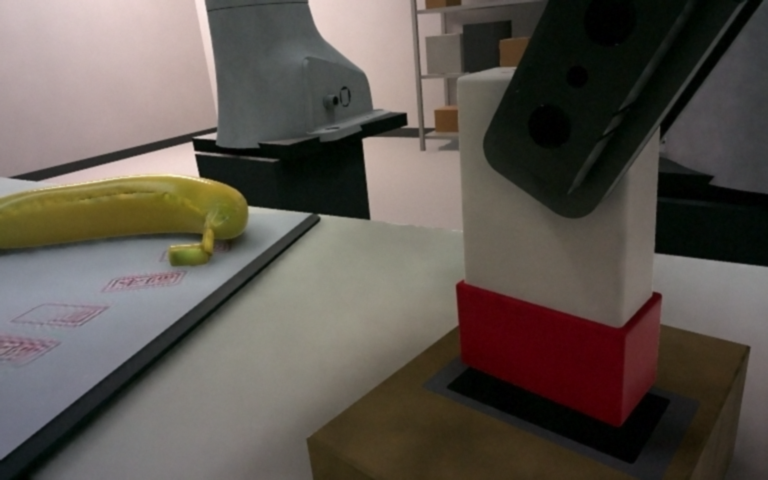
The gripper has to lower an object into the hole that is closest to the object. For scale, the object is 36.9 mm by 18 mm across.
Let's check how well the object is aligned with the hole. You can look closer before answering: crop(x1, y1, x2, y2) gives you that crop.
crop(378, 90, 768, 480)
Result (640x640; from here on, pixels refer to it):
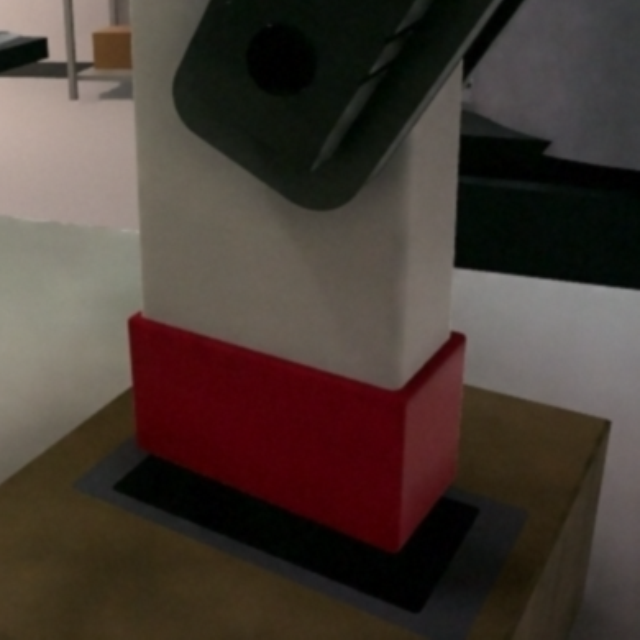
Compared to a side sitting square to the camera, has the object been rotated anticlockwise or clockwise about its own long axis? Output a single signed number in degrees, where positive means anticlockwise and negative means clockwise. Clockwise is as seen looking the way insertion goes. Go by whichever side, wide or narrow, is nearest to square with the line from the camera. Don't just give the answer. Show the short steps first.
Across its leading end, its midline runs from (171, 419) to (428, 515)
Square to the camera, that would run from (148, 453) to (438, 471)
So it's rolled about 29° clockwise
Answer: -29
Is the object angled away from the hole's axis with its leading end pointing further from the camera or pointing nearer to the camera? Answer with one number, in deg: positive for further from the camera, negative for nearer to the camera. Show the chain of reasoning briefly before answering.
If it were straight, the object would be seen about 56° from end-on
It's seen about 54° from end-on
Its upper end leans 56 - 54 = 2° nearer to the camera, so its leading end points further from the camera
Answer: 2
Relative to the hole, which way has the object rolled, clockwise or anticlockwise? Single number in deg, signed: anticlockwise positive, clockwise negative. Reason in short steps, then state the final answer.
Across its leading end, its midline runs from (171, 419) to (428, 515)
Matched to the hole, that would run from (168, 422) to (431, 510)
So it's rolled about 3° clockwise
Answer: -3
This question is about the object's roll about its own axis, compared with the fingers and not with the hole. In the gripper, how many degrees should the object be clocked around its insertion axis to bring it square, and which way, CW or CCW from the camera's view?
5° CCW
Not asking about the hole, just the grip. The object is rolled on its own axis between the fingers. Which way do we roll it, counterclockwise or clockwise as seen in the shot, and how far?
Counterclockwise, 5°
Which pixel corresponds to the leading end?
(287, 462)
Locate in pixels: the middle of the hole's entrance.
(287, 498)
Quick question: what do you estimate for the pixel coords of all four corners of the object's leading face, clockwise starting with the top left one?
(134, 448), (206, 391), (457, 477), (396, 557)
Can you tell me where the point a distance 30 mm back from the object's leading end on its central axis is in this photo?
(286, 255)
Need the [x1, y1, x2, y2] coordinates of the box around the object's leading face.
[134, 391, 457, 557]
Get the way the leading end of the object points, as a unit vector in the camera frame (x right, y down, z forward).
[0.11, 0.92, 0.37]
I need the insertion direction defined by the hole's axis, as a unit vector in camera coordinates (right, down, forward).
[0.09, 0.93, 0.35]
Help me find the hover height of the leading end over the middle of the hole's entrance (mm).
5.5 mm
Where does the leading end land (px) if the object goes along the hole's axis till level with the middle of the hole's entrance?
(286, 497)
